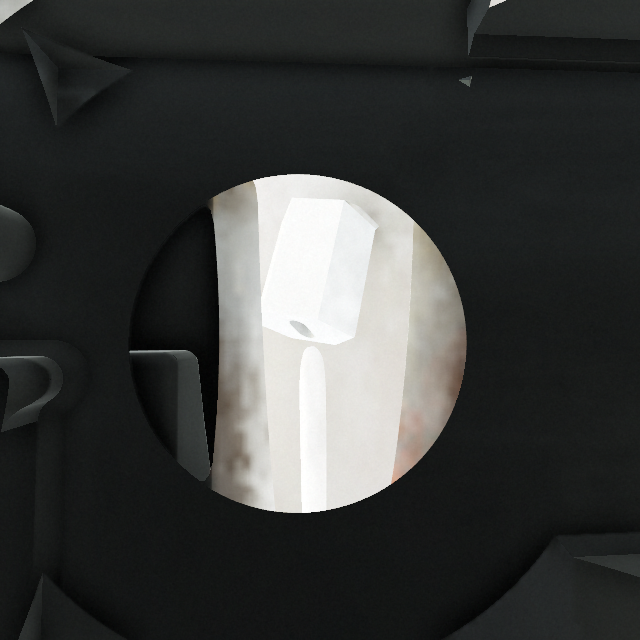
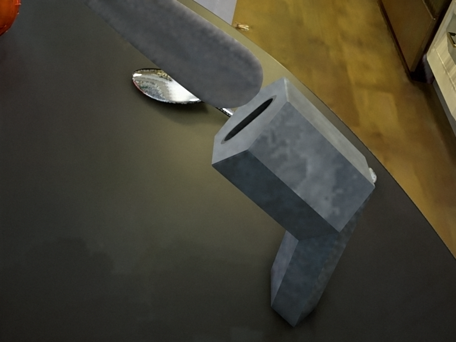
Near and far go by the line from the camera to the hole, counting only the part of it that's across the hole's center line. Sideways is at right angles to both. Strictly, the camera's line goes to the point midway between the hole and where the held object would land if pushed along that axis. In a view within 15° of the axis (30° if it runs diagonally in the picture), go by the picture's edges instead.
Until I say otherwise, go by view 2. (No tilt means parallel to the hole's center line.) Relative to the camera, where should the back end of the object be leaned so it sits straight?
Away from the camera
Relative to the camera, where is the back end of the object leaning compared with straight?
Toward the camera
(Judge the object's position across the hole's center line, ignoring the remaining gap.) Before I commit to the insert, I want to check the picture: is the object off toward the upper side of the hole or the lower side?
It's off toward the upper side in the picture.
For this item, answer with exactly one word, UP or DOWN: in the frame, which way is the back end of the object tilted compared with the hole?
DOWN
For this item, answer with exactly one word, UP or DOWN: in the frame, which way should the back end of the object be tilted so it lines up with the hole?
UP
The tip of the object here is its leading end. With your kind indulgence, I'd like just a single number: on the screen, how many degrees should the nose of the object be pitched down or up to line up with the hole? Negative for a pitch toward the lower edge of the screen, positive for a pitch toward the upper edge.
-7°
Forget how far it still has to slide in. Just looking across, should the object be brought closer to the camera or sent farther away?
farther away
